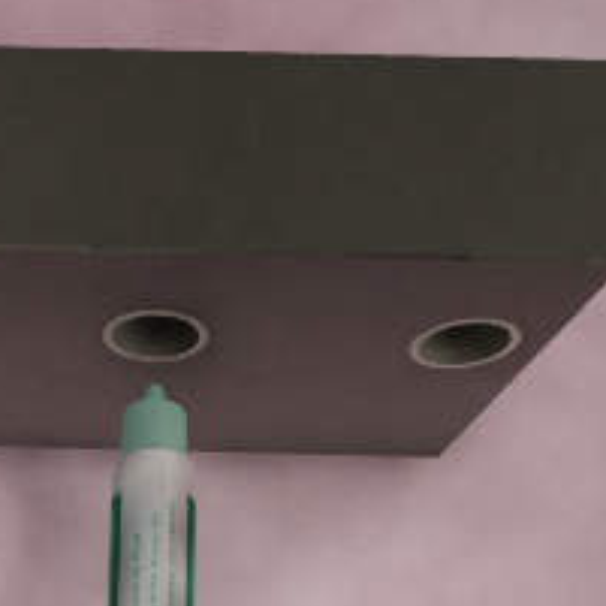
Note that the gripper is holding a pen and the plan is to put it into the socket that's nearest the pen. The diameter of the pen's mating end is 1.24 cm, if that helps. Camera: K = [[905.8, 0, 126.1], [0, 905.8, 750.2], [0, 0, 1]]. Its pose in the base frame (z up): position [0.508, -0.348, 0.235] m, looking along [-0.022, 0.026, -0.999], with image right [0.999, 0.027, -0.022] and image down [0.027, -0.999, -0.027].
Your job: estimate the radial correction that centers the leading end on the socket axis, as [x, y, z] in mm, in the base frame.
[-0.2, 0.0, 5.7]
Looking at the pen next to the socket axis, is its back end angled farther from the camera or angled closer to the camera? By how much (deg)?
Closer, 13°
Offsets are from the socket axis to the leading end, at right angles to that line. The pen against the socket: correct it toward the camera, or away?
toward the camera
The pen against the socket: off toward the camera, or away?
away
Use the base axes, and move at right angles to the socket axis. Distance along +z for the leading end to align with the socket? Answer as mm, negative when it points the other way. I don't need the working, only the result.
6
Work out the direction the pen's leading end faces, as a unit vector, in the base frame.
[0.00, 0.98, -0.22]
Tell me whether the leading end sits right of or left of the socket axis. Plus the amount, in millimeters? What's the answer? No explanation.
0 mm
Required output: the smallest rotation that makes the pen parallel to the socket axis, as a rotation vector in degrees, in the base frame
[13, 0, 0]
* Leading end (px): (155, 385)
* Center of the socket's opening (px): (155, 337)
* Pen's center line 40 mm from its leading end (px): (150, 571)
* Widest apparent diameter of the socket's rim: 88 px
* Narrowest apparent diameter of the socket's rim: 43 px
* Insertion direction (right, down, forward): [0.03, -1.00, 0.03]
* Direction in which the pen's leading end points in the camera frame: [0.03, -0.97, 0.24]
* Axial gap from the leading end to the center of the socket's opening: 7 mm
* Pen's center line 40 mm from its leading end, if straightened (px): (149, 585)
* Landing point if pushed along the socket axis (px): (156, 351)
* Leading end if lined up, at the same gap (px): (154, 372)
